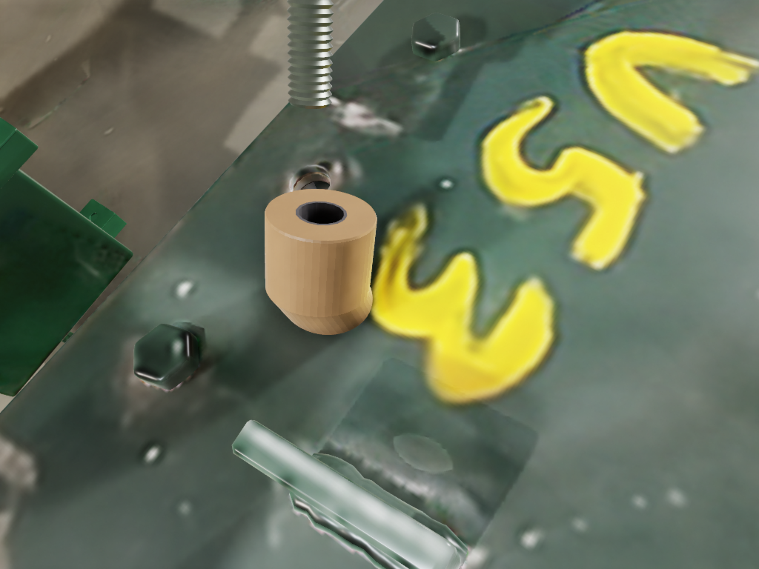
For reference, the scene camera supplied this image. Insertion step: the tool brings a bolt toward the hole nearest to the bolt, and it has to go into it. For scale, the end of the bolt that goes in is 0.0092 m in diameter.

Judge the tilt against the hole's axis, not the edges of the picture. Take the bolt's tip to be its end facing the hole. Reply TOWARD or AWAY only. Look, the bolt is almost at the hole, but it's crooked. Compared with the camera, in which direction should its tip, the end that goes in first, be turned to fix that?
AWAY

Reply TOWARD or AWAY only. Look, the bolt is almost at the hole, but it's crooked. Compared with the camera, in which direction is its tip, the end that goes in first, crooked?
TOWARD

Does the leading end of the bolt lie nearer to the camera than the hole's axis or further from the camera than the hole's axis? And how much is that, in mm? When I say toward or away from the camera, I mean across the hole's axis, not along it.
Nearer, 2.8 mm

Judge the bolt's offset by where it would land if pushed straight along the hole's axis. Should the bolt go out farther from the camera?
Yes

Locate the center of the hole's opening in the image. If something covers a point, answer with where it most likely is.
(321, 212)

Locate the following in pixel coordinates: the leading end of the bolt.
(310, 104)

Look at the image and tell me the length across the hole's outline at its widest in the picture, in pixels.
46 px

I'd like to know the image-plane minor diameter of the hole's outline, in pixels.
21 px

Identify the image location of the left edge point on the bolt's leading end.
(287, 103)

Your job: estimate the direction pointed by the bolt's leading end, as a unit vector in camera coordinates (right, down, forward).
[-0.06, 0.87, 0.48]

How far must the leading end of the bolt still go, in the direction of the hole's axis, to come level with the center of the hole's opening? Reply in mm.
27.2 mm

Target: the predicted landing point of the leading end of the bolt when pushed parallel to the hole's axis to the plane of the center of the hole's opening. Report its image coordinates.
(306, 217)
